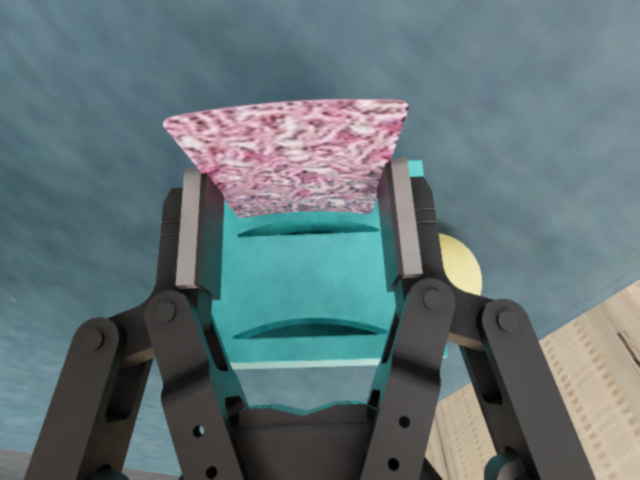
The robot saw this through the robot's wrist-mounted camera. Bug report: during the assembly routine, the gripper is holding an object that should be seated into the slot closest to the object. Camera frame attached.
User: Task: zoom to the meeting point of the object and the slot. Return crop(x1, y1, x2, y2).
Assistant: crop(180, 0, 500, 320)
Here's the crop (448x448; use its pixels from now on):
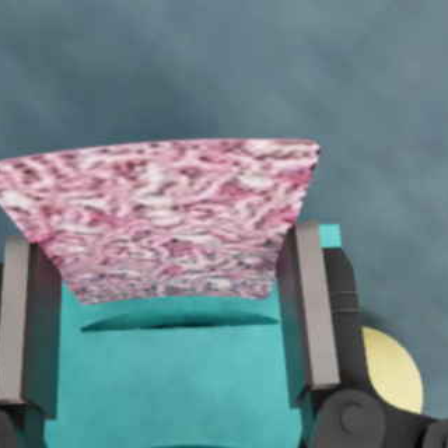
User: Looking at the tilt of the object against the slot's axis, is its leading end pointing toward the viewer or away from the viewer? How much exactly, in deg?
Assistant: Away, 9°
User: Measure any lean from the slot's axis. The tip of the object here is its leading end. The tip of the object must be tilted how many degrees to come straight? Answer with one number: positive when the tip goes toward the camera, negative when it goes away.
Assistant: +9°
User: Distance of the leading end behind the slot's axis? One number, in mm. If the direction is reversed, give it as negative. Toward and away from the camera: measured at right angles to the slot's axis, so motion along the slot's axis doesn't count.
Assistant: 4.7
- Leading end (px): (175, 299)
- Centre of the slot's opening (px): (179, 316)
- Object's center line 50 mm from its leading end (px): (162, 234)
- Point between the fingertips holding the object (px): (165, 259)
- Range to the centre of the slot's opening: 17.4 cm
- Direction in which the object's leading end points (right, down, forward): [0.02, 0.21, 0.98]
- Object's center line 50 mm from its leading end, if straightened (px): (161, 203)
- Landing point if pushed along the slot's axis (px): (176, 303)
